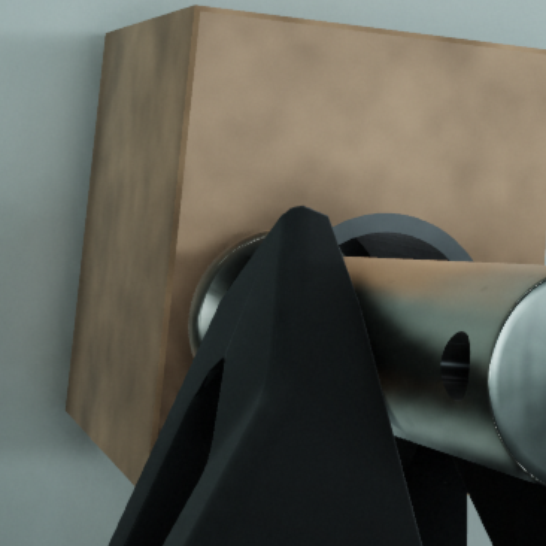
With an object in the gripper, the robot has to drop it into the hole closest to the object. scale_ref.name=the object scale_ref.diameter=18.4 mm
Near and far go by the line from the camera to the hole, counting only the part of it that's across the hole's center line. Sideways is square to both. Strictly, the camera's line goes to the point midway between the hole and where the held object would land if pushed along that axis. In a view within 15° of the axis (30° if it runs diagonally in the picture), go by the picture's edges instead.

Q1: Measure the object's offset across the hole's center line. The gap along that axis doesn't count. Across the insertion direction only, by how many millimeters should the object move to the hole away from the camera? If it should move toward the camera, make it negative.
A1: +11.9 mm
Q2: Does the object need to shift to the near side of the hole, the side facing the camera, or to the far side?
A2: far
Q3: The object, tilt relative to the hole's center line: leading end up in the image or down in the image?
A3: down
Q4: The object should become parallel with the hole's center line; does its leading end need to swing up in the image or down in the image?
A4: up
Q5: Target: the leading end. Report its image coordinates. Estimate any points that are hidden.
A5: (277, 322)
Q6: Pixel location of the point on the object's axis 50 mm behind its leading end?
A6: (495, 362)
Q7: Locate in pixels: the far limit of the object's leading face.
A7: (357, 352)
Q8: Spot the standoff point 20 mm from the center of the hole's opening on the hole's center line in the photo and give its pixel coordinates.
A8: (462, 365)
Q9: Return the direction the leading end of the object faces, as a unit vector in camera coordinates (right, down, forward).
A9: [-0.40, 0.12, 0.91]
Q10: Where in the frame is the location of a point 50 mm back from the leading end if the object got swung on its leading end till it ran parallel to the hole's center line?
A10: (494, 411)
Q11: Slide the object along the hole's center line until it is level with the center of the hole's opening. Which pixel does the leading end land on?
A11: (272, 320)
